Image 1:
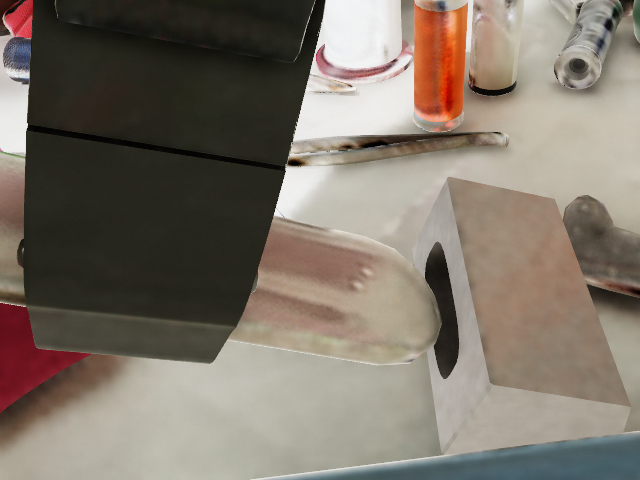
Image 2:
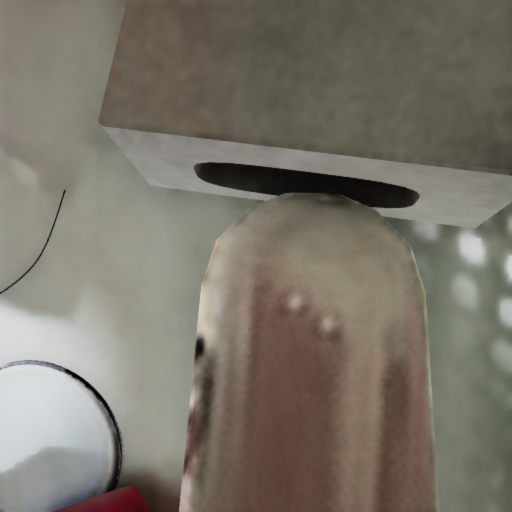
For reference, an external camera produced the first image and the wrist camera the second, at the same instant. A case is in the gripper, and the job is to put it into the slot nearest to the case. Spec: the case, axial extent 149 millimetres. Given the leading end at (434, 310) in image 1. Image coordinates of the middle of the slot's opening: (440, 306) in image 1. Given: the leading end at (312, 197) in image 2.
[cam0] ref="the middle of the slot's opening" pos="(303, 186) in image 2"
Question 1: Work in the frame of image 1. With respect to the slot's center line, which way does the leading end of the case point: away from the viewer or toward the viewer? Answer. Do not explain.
away
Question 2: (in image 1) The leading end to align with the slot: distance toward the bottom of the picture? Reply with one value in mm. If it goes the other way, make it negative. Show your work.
Leading end at (434, 310), slot at (440, 306)
Gap along the axis ≈ 1.7 mm
Pushed straight in, it lands at (441, 311)
Its miss has a component of 5.0 px toward the bottom of the picture
Scale that way ≈ 4.39 px/mm
Offset = 5.0 / 4.39 = 1.1 mm
Answer: -1.1
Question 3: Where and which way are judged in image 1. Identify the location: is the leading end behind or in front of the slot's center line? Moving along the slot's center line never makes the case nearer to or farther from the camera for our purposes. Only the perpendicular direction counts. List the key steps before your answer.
Image 1: leading end at (434, 310), slot at (440, 306)
Image 2: leading end at (312, 197), slot at (303, 186)
Let g be the gap along the axis, d the offset away from image 1's camera, and s the offset downward in image 1
s ≈ 1.1 mm
In image 1 it looks 1.1 mm out along the axis: 0.94 g + 0.35 d = 1.1
In image 2 it looks 1.8 mm across the axis (right is positive): -0.68 d + 0.74 s = 1.8
Solving: g = 1.7 mm, d = -1.4 mm
Answer: in front
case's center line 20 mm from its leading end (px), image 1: (356, 294)
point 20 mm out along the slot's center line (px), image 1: (357, 291)
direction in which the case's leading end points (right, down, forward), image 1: [0.91, 0.21, 0.36]
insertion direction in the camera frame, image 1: [0.97, 0.18, 0.18]
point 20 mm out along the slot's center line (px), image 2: (285, 305)
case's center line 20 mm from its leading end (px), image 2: (310, 316)
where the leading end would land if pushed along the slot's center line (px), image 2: (314, 187)
